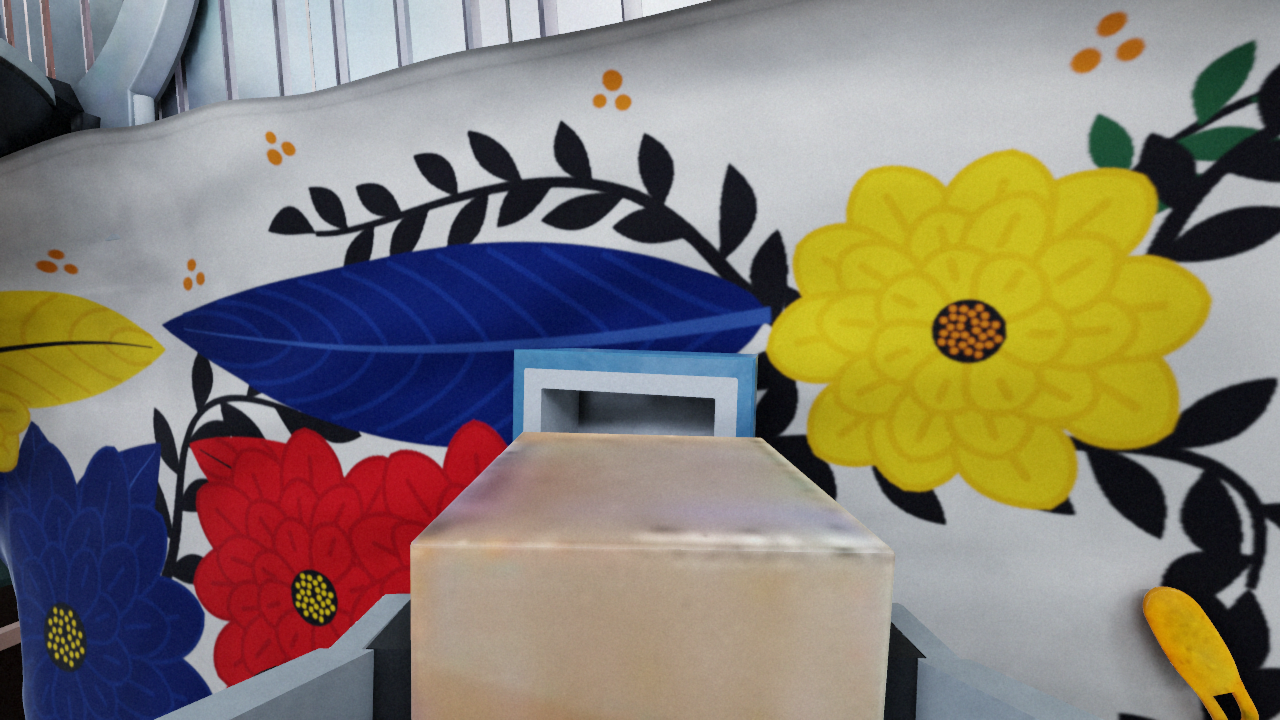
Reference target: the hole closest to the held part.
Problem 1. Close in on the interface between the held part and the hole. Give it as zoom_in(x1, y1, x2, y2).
zoom_in(340, 100, 960, 720)
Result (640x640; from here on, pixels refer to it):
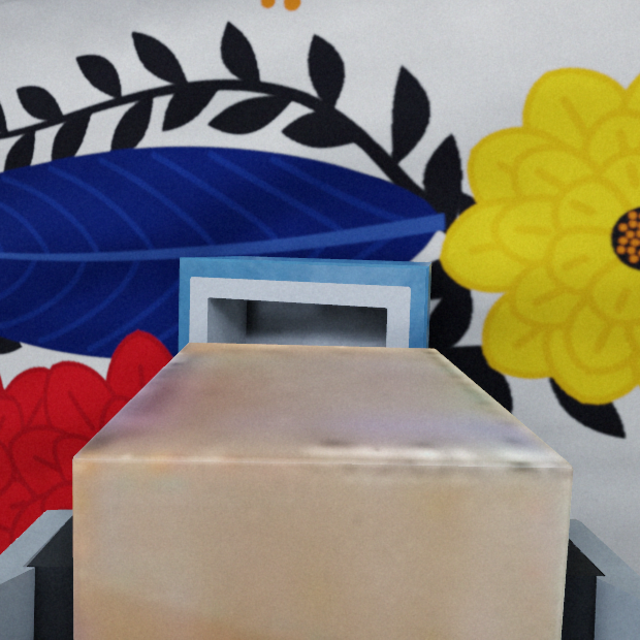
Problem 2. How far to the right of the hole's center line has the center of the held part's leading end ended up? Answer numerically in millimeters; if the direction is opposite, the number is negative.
15.6
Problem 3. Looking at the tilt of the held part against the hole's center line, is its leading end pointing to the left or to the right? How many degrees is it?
16.4° left
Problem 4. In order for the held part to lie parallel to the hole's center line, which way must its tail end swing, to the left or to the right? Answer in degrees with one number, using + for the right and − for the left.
-16.4
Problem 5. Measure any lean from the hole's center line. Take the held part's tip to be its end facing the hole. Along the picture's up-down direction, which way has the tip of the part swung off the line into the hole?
Upward
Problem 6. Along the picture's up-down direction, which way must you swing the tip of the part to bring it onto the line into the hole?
Downward
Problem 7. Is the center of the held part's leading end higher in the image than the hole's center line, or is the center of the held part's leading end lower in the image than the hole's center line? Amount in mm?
5.5 mm lower
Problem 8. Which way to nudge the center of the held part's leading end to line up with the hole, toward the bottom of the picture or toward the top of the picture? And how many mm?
5.5 mm up
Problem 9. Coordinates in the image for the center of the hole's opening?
(290, 395)
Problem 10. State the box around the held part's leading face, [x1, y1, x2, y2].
[184, 341, 435, 582]
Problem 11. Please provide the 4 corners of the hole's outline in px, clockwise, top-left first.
(207, 297), (387, 307), (380, 501), (204, 472)
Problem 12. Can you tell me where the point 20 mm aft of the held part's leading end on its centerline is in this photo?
(310, 514)
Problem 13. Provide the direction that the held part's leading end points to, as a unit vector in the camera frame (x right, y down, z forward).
[-0.02, -0.07, 1.00]
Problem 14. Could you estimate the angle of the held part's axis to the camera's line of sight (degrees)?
26.8
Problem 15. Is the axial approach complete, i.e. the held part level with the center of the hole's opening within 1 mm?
No
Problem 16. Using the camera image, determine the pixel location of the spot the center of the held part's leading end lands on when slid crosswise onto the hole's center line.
(248, 436)
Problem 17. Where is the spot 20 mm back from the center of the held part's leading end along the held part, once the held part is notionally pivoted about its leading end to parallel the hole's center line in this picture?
(282, 508)
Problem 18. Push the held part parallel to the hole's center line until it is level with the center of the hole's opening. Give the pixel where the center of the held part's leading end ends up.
(338, 416)
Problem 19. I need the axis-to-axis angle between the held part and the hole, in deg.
16.6
